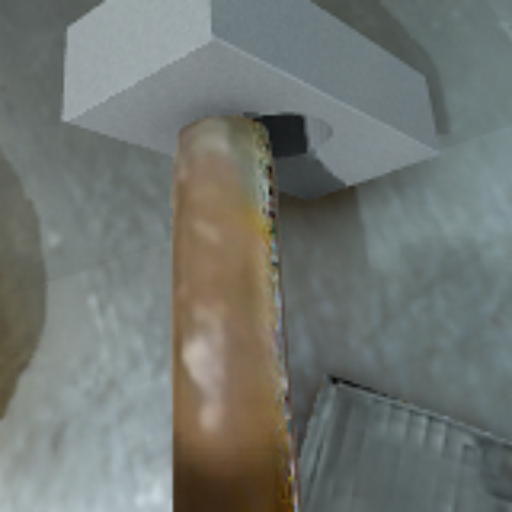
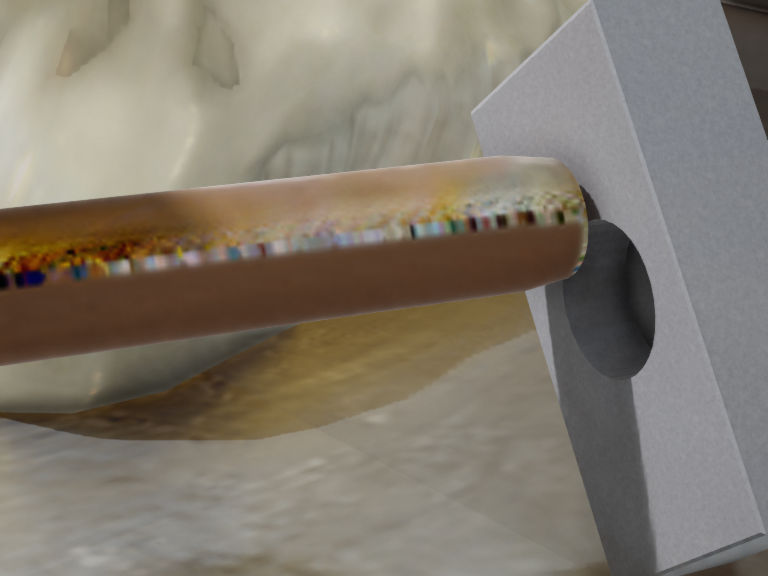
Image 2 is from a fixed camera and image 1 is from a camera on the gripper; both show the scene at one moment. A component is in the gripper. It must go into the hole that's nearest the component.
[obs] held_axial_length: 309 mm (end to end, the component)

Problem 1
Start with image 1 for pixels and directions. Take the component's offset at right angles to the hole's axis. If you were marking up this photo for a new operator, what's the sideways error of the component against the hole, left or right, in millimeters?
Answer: Left, 15.6 mm
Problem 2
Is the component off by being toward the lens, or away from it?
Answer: Toward the lens, 11.9 mm.
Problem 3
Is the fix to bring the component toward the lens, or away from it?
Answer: Away from the lens, 11.9 mm.
